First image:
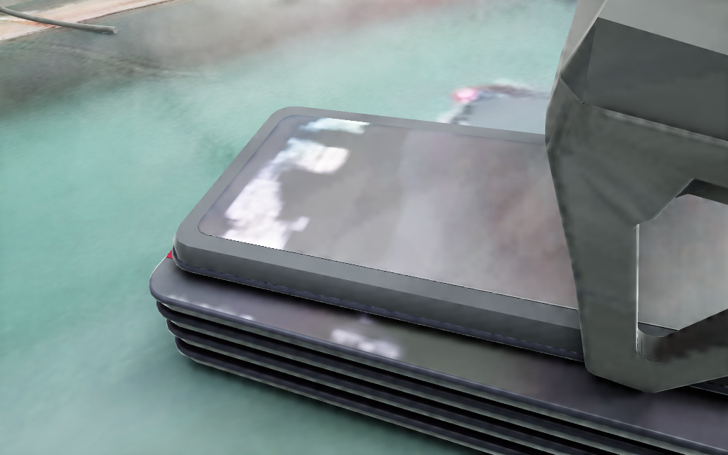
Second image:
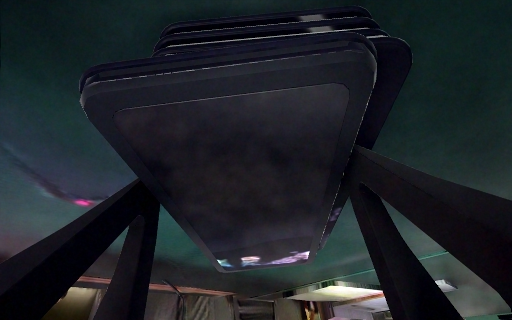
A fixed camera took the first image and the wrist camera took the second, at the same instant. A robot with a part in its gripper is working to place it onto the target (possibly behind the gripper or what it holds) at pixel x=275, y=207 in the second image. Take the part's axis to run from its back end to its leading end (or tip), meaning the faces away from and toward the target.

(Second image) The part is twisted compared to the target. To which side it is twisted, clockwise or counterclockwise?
Counterclockwise

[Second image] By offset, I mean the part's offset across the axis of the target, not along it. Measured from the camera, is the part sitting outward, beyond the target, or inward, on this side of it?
Inward

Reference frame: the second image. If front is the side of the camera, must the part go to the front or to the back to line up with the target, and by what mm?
To the back, 3.6 mm.

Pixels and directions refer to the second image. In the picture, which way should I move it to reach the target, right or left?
right

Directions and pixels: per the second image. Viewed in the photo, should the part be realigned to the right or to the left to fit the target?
Right
